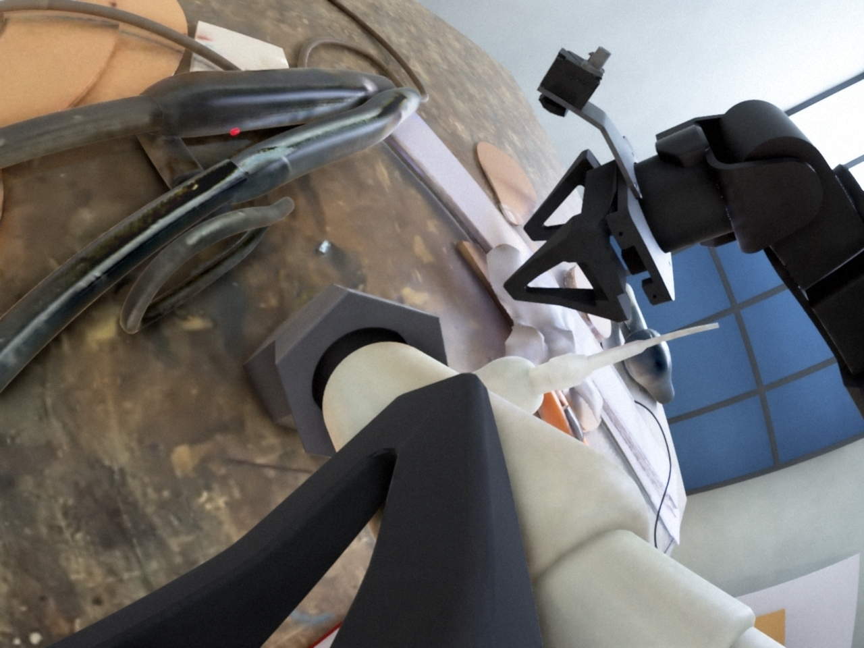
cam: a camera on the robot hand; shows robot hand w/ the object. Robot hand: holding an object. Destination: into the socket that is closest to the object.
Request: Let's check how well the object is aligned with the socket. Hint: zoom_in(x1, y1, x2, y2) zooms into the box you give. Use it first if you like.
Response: zoom_in(180, 168, 660, 648)
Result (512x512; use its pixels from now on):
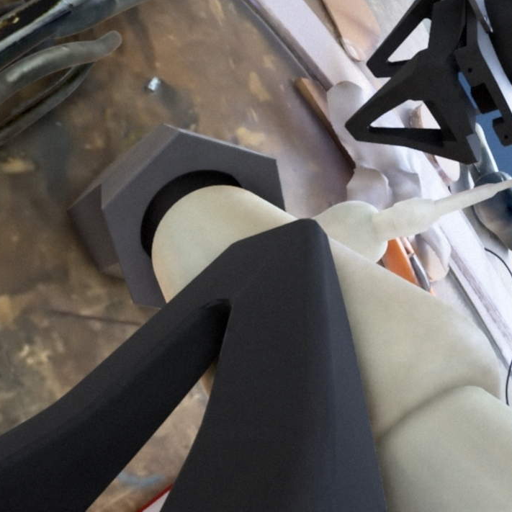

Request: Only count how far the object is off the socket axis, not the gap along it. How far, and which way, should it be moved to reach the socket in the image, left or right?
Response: 1.2 mm left

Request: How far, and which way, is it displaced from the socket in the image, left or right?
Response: 1.2 mm right

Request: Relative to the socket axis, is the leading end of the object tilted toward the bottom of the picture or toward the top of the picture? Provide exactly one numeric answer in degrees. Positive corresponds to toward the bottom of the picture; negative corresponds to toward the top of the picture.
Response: 0.8

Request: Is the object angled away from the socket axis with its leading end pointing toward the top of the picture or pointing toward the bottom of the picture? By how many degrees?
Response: Down, 0.8 degrees

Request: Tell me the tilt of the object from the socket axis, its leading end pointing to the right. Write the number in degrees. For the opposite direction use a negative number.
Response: -0.7

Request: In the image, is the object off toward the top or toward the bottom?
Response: Bottom

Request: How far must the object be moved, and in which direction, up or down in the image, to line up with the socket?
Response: 1.9 mm up

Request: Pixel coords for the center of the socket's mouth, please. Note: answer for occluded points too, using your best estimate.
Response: [204, 233]

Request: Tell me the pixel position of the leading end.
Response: [216, 248]

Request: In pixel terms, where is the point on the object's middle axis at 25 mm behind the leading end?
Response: [251, 288]

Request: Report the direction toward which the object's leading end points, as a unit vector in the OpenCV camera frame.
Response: [-0.38, -0.14, 0.91]

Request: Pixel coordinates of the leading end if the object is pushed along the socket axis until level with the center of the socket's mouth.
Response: [209, 239]

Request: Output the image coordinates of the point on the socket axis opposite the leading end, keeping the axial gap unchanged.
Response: [211, 242]

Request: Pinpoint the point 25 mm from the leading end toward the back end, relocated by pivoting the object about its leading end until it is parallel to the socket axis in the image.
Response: [249, 290]
